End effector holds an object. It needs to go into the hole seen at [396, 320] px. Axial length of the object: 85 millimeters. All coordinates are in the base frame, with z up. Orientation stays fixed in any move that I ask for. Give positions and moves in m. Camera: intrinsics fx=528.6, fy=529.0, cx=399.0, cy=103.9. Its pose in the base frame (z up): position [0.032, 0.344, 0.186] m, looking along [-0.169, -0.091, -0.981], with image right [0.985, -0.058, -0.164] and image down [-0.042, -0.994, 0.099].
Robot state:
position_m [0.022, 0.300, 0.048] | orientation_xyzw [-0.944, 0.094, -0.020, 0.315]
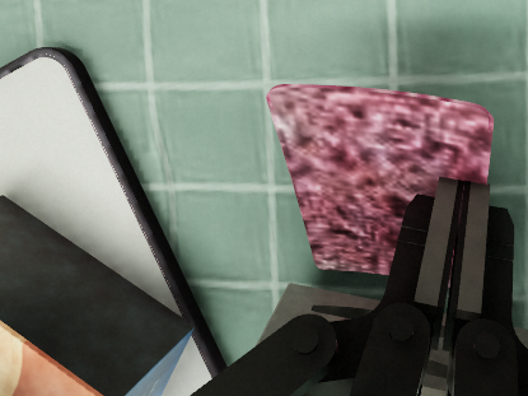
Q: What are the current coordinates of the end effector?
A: [0.022, 0.300, 0.048]
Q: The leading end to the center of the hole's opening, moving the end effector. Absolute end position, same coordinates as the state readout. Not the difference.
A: [0.024, 0.290, 0.058]
